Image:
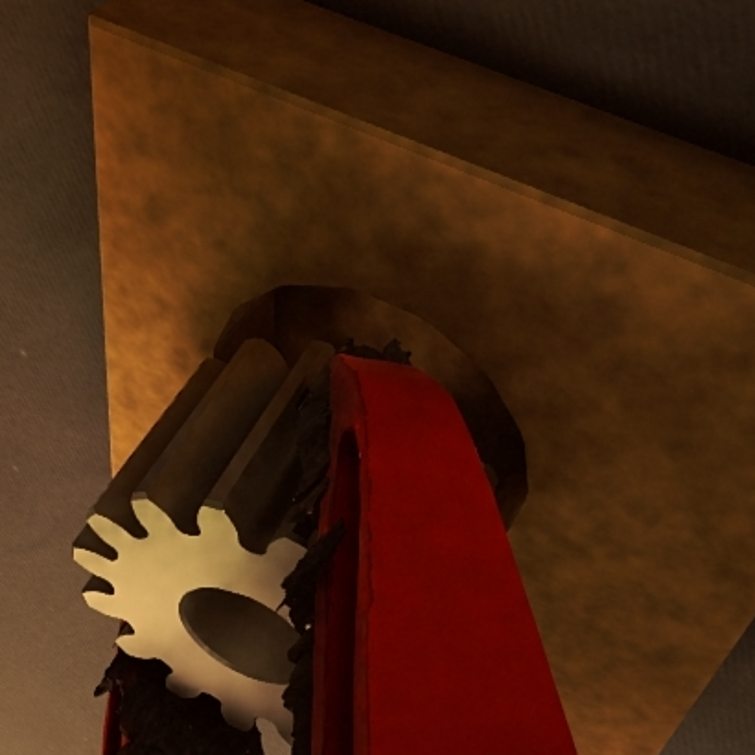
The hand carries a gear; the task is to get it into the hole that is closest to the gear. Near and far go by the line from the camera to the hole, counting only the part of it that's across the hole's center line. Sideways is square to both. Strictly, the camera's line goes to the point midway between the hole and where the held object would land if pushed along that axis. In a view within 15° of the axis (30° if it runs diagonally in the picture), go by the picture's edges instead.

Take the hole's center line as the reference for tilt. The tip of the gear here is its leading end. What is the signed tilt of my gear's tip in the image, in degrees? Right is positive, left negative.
-4°

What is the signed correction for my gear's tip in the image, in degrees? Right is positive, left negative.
4°

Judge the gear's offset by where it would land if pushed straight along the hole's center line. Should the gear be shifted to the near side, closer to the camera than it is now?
Yes
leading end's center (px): (338, 471)
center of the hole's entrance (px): (362, 432)
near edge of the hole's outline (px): (435, 328)
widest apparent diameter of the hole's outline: 350 px
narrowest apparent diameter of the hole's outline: 225 px
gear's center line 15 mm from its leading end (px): (285, 564)
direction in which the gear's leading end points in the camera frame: [0.36, -0.63, 0.69]
